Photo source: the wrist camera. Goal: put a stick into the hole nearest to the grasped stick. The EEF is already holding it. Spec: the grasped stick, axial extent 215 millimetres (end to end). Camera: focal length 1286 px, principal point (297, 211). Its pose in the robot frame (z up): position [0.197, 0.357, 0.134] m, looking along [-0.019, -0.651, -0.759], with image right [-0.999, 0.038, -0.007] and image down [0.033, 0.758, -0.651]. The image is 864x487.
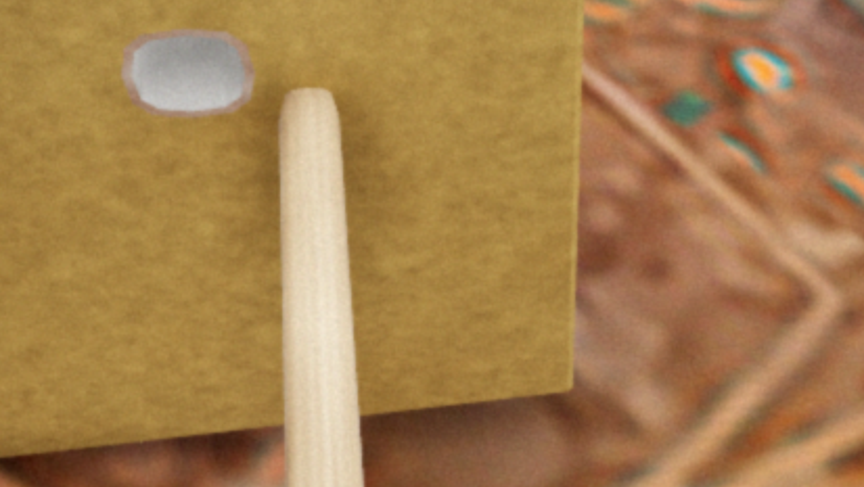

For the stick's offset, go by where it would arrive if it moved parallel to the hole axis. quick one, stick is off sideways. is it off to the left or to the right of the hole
to the right
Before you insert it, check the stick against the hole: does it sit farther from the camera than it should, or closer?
Farther
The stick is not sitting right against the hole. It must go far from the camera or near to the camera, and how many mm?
Near to the camera, by 3 mm.
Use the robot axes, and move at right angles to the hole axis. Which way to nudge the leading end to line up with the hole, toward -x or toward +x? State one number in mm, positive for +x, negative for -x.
+10
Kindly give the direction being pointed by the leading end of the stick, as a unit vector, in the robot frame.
[-0.01, -1.00, -0.01]
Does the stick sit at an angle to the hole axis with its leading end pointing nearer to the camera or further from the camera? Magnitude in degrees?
0°
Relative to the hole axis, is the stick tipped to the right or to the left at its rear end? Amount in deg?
left, 1°
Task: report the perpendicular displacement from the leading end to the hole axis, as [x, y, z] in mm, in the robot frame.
[10.3, 0.1, 3.0]
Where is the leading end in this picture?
(308, 103)
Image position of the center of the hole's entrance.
(188, 74)
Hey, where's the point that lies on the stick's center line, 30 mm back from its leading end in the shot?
(320, 393)
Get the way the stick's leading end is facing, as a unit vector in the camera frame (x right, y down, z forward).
[-0.02, -0.75, 0.66]
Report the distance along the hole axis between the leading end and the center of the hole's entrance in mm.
1 mm
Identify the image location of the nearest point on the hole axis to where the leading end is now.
(188, 82)
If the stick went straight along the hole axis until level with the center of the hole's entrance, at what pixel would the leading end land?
(307, 95)
